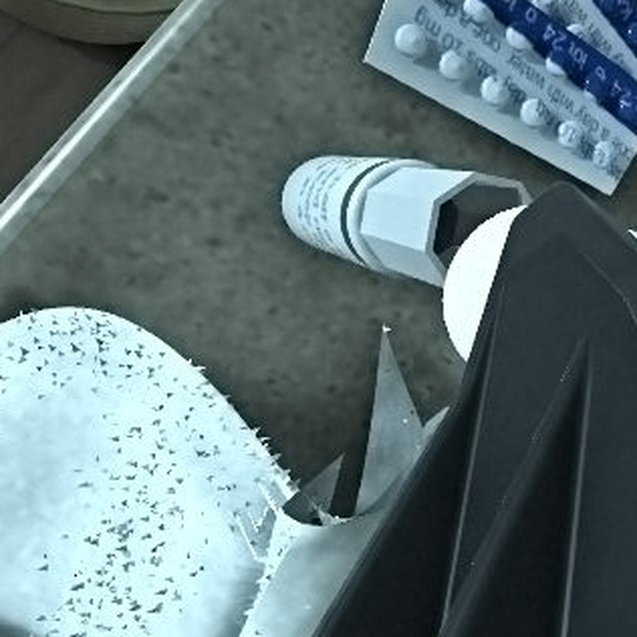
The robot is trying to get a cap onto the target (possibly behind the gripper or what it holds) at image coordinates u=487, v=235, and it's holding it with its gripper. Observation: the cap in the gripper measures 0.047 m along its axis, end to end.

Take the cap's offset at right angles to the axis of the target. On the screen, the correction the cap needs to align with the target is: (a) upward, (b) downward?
(a) upward
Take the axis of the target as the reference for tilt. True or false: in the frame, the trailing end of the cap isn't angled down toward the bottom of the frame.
False
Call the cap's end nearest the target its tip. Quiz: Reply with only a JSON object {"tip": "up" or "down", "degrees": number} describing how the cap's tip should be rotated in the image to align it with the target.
{"tip": "down", "degrees": 5}
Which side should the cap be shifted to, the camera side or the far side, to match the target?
The far side, 1.6 mm.
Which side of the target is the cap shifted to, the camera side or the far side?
The camera side, 1.6 mm.
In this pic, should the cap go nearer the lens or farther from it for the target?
Farther
